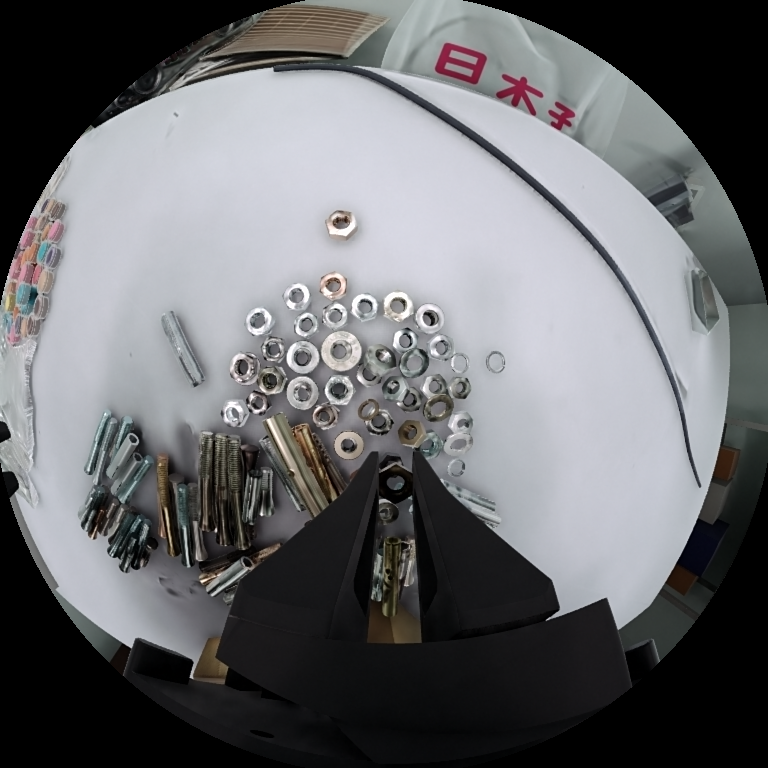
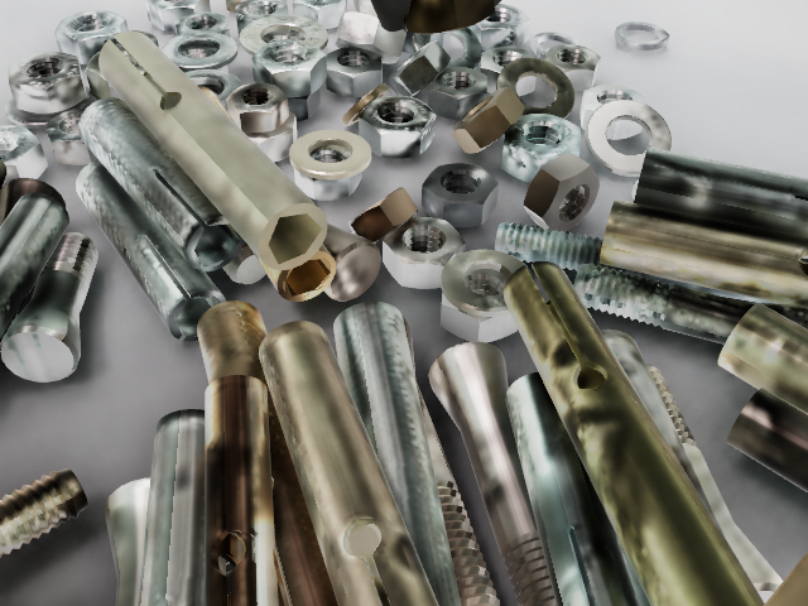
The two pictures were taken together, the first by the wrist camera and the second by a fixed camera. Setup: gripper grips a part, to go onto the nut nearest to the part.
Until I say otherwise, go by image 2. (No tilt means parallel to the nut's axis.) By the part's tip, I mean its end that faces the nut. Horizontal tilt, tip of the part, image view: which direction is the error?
Right
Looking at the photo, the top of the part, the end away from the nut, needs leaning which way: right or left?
right
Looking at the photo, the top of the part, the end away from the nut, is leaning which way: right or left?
left
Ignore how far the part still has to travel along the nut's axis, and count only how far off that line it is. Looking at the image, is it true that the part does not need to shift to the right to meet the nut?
No
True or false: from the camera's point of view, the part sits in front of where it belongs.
False
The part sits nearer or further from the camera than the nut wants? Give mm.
Further, 4.3 mm.
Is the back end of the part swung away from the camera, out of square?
Yes
